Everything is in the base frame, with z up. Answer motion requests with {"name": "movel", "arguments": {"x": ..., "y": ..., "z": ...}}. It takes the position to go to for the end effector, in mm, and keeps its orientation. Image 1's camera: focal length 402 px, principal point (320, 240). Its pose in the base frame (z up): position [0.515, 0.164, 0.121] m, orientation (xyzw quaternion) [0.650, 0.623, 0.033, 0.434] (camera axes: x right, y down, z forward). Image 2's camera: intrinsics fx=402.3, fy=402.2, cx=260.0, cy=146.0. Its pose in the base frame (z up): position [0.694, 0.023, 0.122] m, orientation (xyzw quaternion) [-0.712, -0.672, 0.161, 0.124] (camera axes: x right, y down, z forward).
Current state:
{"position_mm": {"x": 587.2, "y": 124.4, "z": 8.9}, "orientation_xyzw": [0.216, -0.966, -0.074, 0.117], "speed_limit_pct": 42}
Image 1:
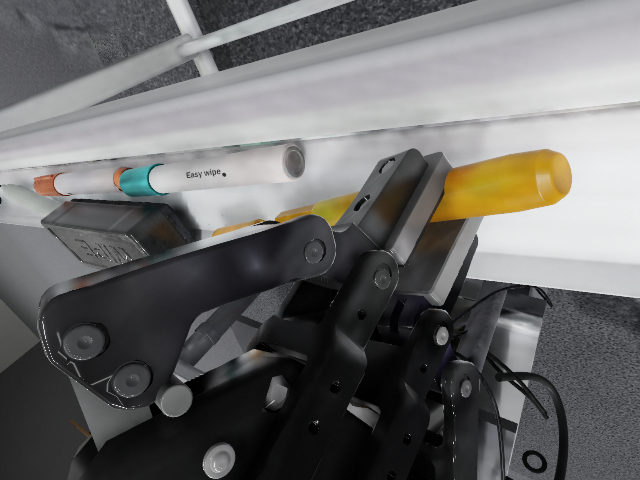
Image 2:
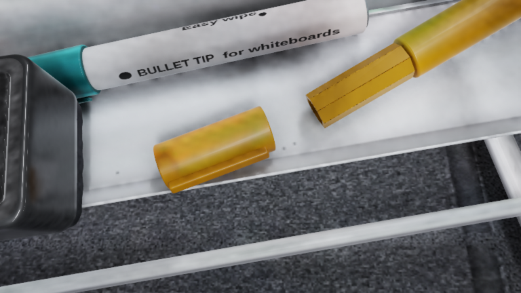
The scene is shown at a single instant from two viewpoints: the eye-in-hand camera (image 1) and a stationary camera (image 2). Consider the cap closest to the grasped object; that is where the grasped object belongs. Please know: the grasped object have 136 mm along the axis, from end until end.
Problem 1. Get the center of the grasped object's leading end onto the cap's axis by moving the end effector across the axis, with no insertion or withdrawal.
{"name": "movel", "arguments": {"x": 588.5, "y": 124.8, "z": 12.0}}
